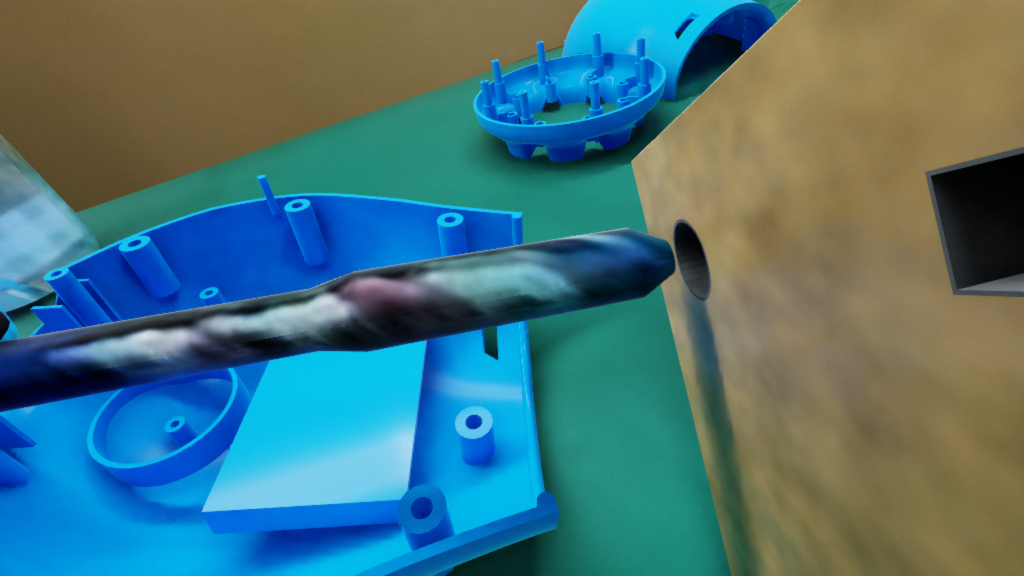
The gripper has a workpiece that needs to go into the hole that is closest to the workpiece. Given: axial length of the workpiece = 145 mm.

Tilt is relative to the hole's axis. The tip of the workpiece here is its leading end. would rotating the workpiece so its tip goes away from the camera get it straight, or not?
no
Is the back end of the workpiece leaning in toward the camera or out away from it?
toward
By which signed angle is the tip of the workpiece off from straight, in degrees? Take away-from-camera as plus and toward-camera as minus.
+4.2°
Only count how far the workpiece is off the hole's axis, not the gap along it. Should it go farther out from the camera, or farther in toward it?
Farther in toward the camera, 0.7 mm.
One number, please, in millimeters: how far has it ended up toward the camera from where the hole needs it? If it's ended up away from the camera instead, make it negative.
-0.7 mm
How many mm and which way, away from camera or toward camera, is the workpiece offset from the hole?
0.7 mm away from the camera.
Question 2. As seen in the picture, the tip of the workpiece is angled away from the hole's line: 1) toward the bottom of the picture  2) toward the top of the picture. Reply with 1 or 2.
1
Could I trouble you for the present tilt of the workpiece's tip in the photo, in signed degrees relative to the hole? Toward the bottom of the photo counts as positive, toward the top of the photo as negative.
+3.6°
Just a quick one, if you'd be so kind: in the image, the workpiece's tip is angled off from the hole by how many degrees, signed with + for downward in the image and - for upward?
+3.6°
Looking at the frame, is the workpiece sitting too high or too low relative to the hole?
Too high
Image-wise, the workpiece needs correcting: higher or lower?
Lower
